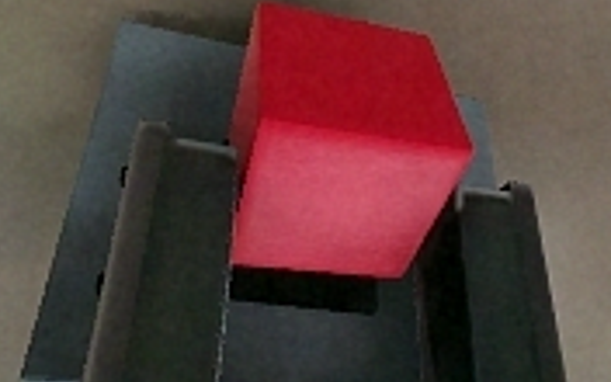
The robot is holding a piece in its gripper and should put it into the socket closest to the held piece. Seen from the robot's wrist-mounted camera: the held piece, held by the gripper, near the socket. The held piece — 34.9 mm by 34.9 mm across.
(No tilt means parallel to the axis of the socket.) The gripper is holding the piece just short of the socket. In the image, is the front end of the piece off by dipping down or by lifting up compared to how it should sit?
down

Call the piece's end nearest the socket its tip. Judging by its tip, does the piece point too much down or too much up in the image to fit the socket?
down

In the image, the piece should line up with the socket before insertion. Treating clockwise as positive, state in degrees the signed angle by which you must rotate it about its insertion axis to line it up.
+2.2°

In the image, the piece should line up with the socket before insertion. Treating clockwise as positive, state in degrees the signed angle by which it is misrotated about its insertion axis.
-2.2°
